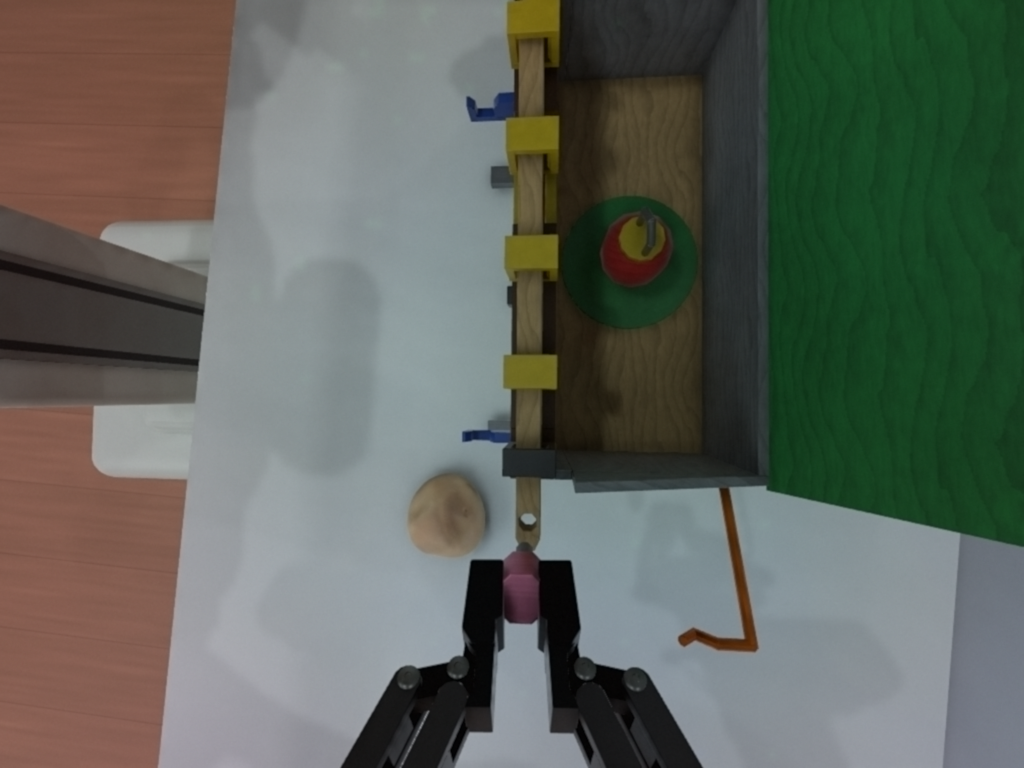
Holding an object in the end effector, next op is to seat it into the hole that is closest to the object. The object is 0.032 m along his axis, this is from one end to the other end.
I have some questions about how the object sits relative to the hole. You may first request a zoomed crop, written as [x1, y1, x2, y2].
[460, 490, 580, 610]
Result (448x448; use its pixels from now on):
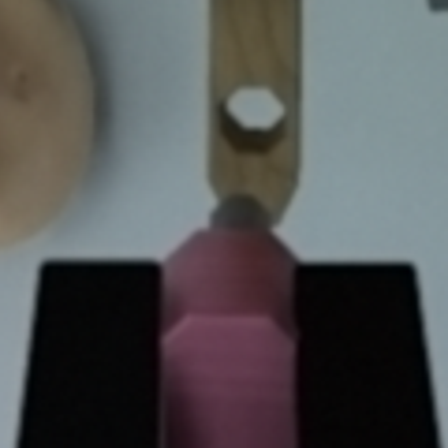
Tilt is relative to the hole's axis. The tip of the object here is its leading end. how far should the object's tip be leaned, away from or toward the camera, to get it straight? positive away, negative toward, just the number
+5°
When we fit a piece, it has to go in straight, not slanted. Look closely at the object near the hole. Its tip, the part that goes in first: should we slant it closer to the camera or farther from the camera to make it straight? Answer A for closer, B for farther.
B
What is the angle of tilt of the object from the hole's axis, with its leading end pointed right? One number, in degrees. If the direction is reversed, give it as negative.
-3
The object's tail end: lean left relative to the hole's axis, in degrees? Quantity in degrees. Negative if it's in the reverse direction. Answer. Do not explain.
-3
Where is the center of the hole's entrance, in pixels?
(253, 120)
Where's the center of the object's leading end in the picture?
(242, 205)
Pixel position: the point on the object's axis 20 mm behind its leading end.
(233, 320)
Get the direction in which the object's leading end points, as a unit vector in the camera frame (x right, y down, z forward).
[0.06, -0.07, 1.00]
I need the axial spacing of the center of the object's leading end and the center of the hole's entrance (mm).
26.9
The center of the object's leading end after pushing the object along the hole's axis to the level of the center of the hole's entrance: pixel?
(259, 118)
